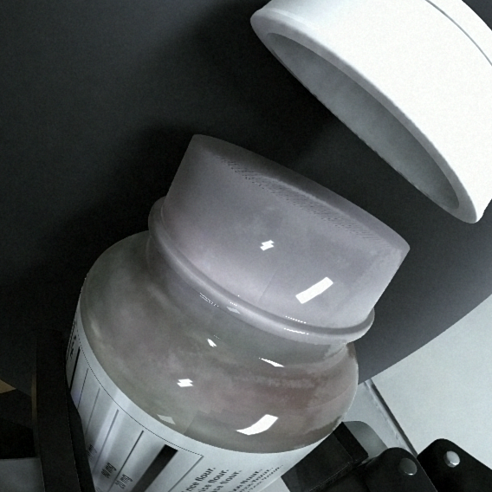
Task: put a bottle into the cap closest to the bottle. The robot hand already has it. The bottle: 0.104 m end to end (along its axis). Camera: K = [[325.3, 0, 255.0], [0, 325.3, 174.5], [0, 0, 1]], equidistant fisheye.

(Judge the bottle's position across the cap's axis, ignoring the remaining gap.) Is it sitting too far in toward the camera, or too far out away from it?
Too far out away from it
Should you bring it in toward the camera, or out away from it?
In toward the camera
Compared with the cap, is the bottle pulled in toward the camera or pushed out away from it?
Pushed out
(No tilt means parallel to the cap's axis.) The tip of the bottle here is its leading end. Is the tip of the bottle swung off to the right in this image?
No.
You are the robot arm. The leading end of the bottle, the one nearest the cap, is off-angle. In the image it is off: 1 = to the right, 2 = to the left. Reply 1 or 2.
2
